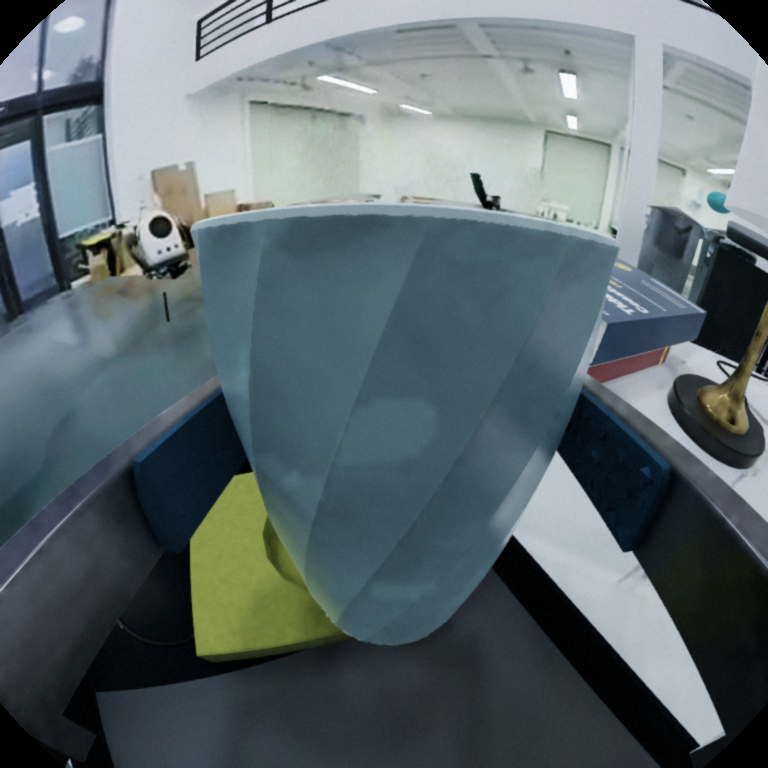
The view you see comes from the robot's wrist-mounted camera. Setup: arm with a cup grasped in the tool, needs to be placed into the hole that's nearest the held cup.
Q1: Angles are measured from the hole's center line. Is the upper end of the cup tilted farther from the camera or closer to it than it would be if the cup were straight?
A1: farther
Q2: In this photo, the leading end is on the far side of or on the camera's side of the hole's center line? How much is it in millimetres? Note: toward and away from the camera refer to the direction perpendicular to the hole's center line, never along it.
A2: camera's side, 30 mm
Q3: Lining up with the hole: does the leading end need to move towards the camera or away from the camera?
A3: away
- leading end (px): [388, 579]
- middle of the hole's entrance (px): [330, 529]
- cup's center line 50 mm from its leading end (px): [393, 496]
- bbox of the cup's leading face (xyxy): [314, 526, 460, 645]
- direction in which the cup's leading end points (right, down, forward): [-0.02, 0.89, 0.45]
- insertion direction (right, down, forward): [-0.01, 0.80, 0.59]
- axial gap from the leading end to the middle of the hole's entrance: 5 mm
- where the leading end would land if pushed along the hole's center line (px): [388, 584]
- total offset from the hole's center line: 37 mm
